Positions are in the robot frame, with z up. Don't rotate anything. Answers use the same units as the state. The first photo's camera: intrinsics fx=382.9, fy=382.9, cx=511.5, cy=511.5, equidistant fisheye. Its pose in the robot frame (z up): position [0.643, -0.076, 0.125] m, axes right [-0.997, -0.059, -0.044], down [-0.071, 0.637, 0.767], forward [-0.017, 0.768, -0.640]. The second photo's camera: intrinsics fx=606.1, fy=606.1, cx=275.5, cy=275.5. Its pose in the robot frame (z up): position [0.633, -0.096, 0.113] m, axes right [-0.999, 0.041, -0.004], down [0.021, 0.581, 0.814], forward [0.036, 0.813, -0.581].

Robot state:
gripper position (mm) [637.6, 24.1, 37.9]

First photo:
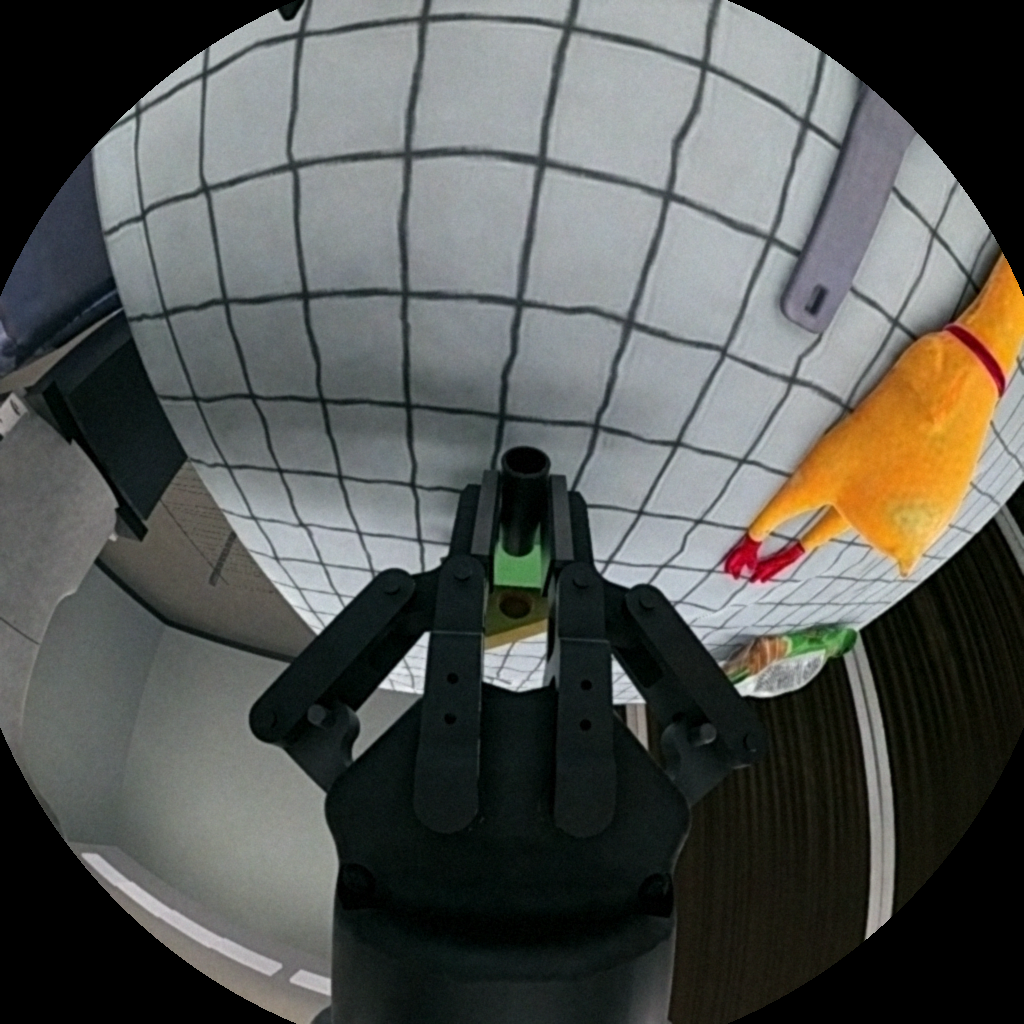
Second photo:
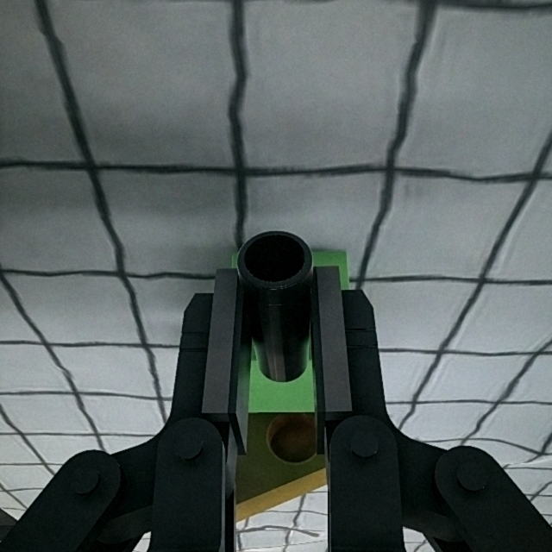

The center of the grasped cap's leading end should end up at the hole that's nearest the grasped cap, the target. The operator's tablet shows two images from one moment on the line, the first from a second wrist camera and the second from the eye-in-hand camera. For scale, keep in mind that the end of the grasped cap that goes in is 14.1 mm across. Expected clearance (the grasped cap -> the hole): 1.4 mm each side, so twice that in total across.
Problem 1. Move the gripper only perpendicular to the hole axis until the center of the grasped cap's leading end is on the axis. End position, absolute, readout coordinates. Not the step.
[635.3, 24.1, 41.9]
